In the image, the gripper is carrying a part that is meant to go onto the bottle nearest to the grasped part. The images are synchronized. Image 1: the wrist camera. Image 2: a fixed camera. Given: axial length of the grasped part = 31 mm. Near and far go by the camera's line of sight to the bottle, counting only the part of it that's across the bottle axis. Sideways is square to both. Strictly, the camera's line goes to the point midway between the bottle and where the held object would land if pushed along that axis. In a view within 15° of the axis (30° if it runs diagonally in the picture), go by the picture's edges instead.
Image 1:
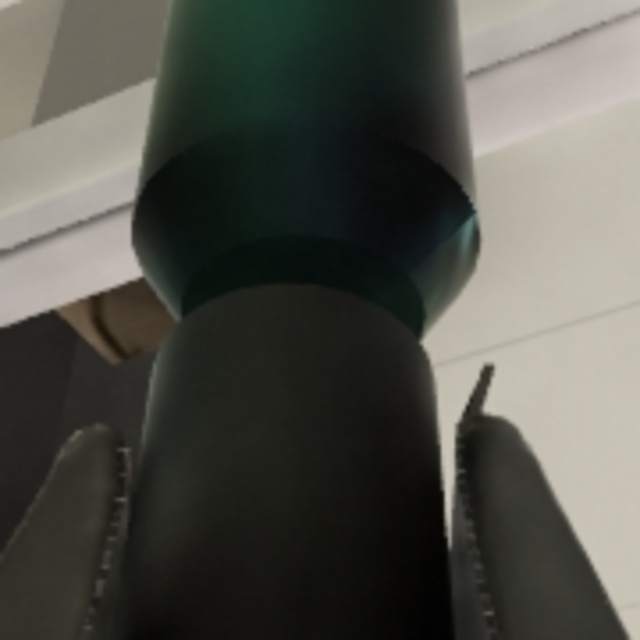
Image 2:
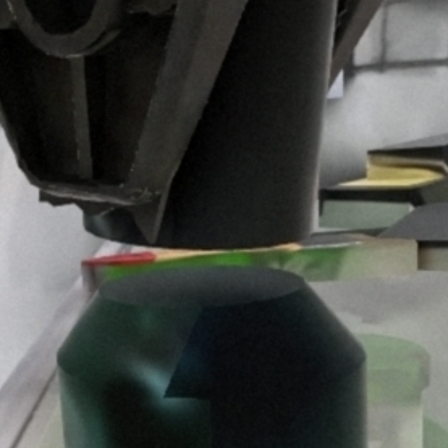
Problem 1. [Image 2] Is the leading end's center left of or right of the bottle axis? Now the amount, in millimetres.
0.2 mm left
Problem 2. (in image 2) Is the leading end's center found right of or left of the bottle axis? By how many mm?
0.2 mm left
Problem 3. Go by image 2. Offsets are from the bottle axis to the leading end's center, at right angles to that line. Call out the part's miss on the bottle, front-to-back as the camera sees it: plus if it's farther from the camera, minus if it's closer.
+0.6 mm
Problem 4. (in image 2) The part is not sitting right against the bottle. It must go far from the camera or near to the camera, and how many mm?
Near to the camera, by 0.6 mm.
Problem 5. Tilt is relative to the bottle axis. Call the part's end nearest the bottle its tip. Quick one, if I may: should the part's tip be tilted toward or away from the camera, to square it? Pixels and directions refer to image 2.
Toward
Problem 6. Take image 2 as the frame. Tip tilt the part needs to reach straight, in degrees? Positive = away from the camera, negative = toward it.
-4°
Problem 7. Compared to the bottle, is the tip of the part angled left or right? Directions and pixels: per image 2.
Left.
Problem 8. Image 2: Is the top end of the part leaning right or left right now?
Right
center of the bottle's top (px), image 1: [302, 316]
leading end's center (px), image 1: [293, 388]
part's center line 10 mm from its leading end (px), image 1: [288, 513]
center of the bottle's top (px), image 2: [196, 283]
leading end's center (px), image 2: [192, 225]
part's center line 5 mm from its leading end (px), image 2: [194, 175]
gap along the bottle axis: 5.8 mm
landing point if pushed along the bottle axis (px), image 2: [195, 282]
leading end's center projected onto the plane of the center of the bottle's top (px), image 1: [296, 319]
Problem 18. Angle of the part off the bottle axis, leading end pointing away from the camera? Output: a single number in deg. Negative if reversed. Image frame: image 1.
7
